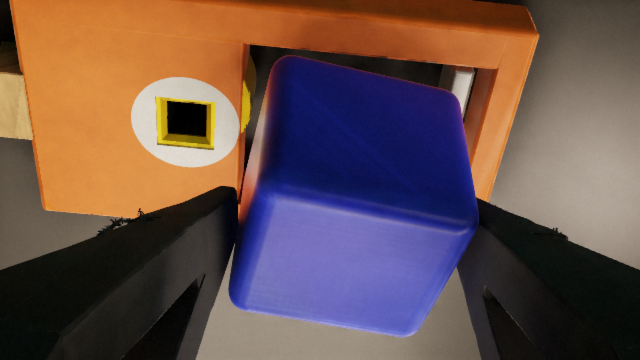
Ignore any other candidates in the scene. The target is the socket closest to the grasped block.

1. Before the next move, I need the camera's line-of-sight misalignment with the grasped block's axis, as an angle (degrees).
40°
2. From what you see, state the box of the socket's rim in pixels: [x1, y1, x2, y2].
[235, 43, 496, 223]
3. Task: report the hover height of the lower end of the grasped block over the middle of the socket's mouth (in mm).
3 mm
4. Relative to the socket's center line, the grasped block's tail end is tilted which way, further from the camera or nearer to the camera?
further
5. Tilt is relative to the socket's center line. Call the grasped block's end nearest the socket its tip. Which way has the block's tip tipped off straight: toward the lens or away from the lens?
Toward the lens, by 6°.
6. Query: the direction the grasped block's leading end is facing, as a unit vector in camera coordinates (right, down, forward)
[0.03, -0.69, 0.72]
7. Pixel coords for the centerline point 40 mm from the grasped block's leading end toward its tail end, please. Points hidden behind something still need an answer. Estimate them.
(347, 271)
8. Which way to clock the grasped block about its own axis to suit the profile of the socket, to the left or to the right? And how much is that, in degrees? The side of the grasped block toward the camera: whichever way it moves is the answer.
left, 8°
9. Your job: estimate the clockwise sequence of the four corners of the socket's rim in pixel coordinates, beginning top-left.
(242, 43), (496, 69), (454, 223), (235, 203)
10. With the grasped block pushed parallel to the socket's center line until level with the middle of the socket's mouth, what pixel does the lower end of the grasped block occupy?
(347, 125)
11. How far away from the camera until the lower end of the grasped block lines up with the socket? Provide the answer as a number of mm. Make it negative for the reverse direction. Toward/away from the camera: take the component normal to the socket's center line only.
4
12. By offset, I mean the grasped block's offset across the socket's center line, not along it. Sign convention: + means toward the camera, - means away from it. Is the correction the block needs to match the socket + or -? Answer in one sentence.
The correction is -.
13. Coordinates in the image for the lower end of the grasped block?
(347, 134)
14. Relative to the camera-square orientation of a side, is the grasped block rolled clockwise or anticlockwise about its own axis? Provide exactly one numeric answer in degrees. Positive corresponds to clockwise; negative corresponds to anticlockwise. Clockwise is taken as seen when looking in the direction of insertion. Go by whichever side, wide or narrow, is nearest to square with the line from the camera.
15
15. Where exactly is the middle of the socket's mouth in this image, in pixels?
(357, 140)
